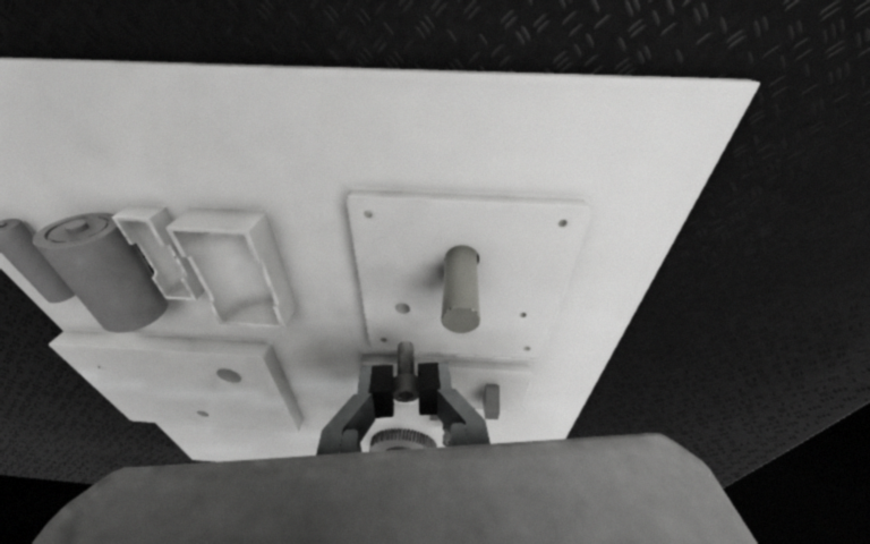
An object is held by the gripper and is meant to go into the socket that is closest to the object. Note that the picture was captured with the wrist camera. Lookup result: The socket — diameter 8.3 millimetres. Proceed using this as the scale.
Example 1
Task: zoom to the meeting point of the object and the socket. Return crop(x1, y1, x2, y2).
crop(340, 260, 480, 400)
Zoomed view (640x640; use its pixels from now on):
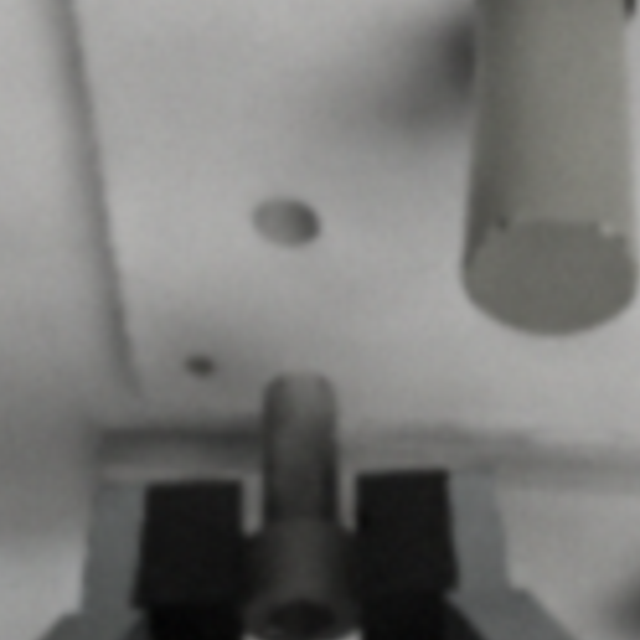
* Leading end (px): [300, 393]
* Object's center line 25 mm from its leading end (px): [301, 591]
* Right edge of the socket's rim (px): [318, 229]
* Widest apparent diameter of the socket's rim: 66 px
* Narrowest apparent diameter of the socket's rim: 46 px
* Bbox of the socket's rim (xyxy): [252, 200, 318, 247]
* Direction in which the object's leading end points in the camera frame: [-0.07, -0.66, 0.75]
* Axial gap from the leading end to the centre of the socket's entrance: 2.50 cm
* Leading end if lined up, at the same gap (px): [255, 378]
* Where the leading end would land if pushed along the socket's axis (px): [325, 238]
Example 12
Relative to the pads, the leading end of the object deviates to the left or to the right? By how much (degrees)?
0°
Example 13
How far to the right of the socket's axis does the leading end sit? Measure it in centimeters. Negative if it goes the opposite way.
0.54
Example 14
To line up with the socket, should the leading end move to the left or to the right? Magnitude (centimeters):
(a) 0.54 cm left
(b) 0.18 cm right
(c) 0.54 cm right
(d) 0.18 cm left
a
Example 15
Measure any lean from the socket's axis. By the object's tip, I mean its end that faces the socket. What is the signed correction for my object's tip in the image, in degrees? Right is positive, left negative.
8°
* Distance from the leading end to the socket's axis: 0.55 cm
